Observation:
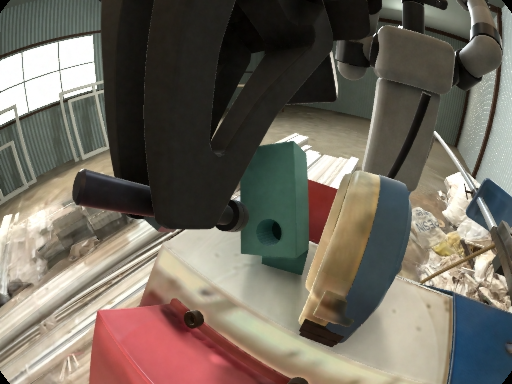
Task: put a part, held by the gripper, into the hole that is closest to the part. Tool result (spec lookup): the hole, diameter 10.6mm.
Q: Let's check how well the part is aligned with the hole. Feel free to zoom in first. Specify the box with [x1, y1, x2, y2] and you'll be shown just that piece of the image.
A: [160, 160, 280, 280]
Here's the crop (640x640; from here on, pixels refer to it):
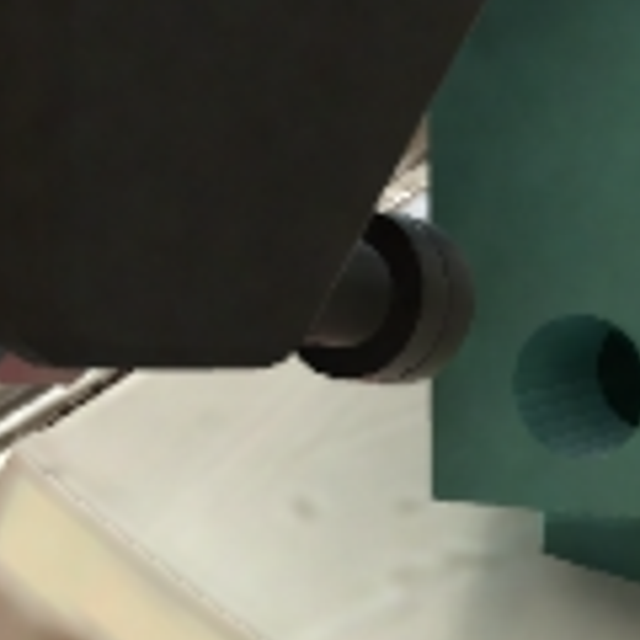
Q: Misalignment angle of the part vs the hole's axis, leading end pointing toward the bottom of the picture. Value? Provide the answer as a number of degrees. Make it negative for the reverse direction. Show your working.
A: Leading end at (403, 301)
10 mm back along its center line: (304, 285)
If it were straight, that would be at (301, 303)
The difference has a component of 17.8 px toward the top of the picture
At about 19.28 px/mm, that's 17.8 / 19.28 = 0.9 mm
Its tail end leans asin(0.9 / 10) = 5° that way, so its leading end points toward the bottom of the picture
So: 5
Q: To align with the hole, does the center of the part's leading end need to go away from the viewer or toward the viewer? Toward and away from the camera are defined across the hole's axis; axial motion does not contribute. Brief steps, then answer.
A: Leading end at (403, 301), hole at (579, 387)
Gap along the axis ≈ 18.6 mm
Pushed straight in, it lands at (538, 297)
Its miss has a component of 29.9 px away from the viewer
Scale that way ≈ 12.51 px/mm
Offset = 29.9 / 12.51 = 2.4 mm
So: toward
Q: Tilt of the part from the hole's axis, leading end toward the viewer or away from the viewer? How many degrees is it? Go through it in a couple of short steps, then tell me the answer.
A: Leading end at (403, 301)
10 mm back along its center line: (304, 285)
If it were straight, that would be at (301, 303)
The difference has a component of 4.0 px toward the viewer
At about 15.38 px/mm, that's 4.0 / 15.38 = 0.3 mm
Its tail end leans asin(0.3 / 10) = 2° that way, so its leading end points away from the viewer
So: away, 2 degrees
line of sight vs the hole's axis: 24 degrees
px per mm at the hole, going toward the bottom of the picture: 13.8
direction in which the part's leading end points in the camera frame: [0.43, 0.18, 0.88]
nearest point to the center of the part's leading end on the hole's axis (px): (451, 413)
